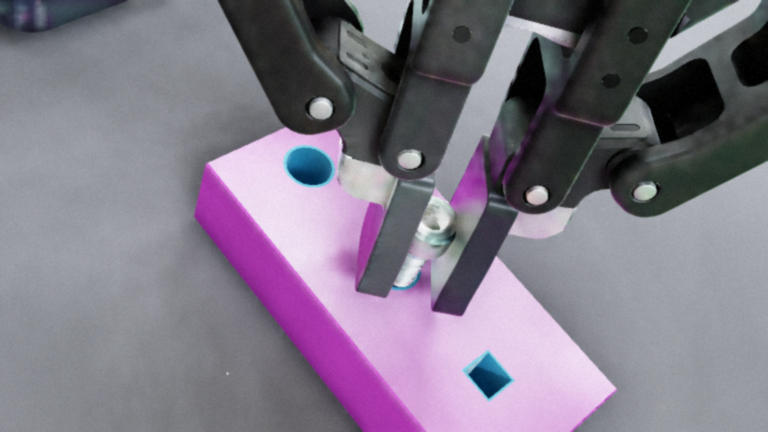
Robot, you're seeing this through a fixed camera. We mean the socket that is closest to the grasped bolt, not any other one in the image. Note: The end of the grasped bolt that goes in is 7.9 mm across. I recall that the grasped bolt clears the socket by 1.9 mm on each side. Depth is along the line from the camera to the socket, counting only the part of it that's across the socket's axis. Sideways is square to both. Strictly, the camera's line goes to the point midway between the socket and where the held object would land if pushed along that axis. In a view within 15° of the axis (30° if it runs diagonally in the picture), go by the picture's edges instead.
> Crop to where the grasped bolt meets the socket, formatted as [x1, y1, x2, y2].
[320, 180, 490, 350]
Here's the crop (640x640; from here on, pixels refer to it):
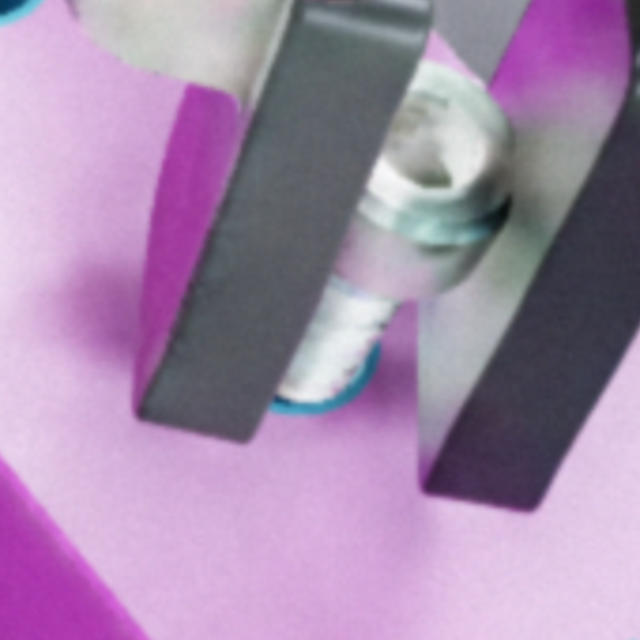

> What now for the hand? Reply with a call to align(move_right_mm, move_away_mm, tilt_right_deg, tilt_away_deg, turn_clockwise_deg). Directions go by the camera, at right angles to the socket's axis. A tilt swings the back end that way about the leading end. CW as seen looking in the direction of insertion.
align(-1.5, 2.2, -1, -1, 0)
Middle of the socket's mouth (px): [282, 324]
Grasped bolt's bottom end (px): [296, 346]
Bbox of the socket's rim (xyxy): [193, 245, 369, 405]
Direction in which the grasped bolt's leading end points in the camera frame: [-0.31, 0.55, 0.78]
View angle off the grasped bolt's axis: 36 degrees
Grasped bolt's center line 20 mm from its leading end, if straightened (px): [403, 173]
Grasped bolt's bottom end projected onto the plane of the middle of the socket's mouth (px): [287, 361]
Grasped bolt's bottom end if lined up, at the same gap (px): [291, 309]
